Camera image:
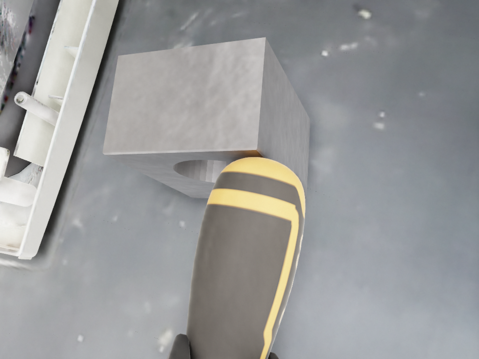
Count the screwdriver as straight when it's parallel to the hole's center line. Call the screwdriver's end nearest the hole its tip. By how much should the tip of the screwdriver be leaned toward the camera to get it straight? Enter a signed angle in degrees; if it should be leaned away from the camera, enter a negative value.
-2°

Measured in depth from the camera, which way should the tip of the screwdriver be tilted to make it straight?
Away from the camera

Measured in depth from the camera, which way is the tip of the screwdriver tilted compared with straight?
Toward the camera

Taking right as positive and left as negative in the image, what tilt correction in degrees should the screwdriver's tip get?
-9°

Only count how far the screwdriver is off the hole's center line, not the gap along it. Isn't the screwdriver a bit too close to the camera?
Yes

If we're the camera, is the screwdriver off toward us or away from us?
toward us

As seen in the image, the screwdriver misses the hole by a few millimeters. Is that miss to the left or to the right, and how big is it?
To the right, 17.0 mm

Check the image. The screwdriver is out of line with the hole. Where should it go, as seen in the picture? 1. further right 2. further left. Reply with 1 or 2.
2
